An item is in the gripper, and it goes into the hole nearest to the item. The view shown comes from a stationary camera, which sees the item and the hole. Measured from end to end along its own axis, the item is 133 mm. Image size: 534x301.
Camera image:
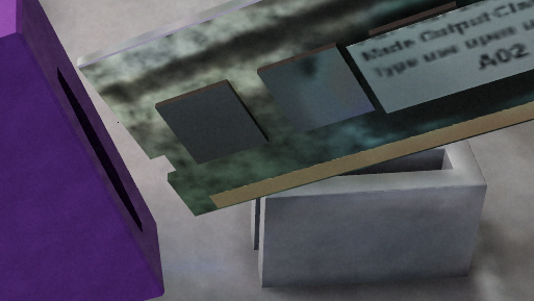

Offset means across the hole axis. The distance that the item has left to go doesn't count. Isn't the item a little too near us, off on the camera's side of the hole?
Yes

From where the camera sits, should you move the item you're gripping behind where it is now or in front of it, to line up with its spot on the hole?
Behind

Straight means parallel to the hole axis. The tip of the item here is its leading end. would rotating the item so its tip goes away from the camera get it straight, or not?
no

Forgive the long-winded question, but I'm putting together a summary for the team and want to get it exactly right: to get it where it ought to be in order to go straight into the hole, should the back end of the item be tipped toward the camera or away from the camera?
Away

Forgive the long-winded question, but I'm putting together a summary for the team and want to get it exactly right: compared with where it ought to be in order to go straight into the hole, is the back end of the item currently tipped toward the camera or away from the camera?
Toward
